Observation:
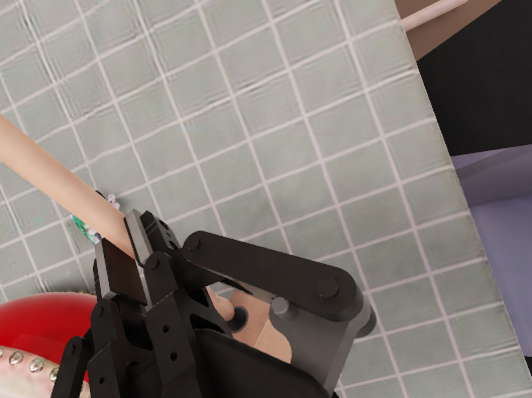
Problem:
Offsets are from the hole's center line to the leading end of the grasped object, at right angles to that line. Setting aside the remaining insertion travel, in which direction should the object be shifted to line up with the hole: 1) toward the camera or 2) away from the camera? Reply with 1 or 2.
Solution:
1
